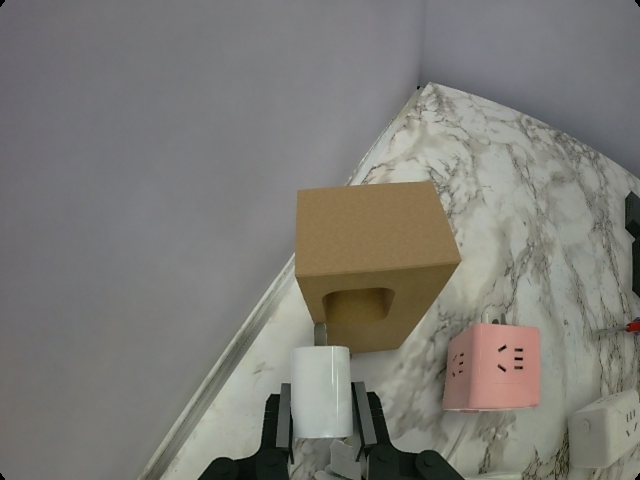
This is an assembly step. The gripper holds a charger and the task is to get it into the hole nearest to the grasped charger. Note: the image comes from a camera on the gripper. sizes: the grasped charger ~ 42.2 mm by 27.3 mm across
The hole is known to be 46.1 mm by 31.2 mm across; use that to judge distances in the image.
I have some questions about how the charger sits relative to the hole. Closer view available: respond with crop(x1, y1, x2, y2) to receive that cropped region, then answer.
crop(210, 230, 460, 480)
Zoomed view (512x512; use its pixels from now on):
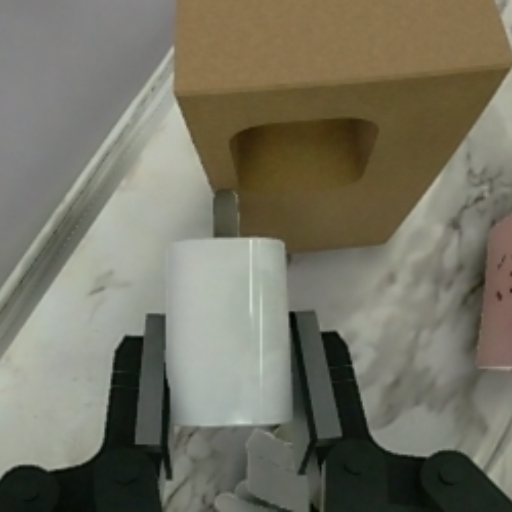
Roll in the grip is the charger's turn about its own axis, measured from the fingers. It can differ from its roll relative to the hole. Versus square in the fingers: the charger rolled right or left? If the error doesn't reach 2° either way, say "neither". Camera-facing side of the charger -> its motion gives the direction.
left
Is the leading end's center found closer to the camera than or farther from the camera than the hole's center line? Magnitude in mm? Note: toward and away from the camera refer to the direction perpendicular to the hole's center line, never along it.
22.1 mm farther
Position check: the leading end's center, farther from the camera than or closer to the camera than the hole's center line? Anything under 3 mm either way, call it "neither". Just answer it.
farther
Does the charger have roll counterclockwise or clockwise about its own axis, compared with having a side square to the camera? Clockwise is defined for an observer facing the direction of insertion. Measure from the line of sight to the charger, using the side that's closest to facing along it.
counterclockwise
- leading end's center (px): (226, 196)
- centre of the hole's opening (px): (302, 162)
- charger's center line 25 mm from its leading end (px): (228, 290)
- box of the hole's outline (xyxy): [228, 117, 379, 194]
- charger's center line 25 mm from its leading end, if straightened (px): (229, 290)
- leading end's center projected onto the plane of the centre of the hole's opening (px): (226, 195)
